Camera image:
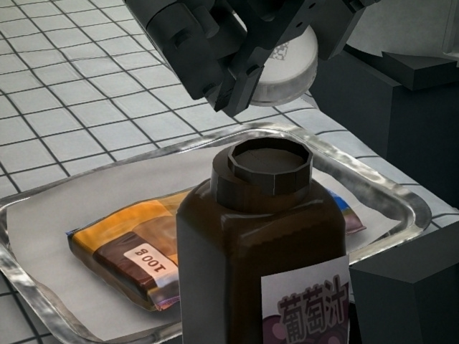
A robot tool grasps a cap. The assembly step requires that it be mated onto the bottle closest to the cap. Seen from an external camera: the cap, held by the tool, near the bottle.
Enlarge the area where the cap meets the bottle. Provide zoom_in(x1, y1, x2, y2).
zoom_in(130, 0, 370, 240)
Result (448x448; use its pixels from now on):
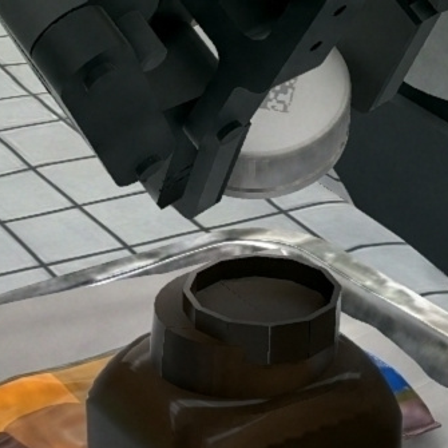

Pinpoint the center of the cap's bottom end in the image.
(252, 122)

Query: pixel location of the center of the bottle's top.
(262, 288)

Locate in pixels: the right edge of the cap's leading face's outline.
(349, 125)

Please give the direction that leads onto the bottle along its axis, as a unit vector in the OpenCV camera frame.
[0.00, 0.88, 0.48]

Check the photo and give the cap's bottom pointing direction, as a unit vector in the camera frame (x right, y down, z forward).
[0.00, 0.54, 0.84]

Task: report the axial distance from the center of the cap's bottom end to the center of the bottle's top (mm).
35.0

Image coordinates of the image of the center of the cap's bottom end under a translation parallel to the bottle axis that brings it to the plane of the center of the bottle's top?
(249, 277)

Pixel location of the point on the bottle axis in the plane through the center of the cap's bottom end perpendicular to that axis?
(266, 131)

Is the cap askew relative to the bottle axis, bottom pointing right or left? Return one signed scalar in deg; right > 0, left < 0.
-1

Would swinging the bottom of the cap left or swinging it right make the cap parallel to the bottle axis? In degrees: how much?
1° right

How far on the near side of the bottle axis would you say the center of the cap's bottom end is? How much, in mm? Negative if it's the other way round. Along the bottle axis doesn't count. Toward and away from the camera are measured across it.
-4.6

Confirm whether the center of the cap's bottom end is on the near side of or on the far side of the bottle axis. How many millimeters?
4.6 mm to the far side

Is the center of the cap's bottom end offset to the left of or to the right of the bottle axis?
left

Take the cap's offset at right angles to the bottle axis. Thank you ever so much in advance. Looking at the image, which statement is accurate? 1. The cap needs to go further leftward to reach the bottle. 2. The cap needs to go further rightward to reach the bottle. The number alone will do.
2

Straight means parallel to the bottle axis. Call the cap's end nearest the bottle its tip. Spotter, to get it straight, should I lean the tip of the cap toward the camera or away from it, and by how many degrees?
Toward the camera, 29°

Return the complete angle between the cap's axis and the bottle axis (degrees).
29
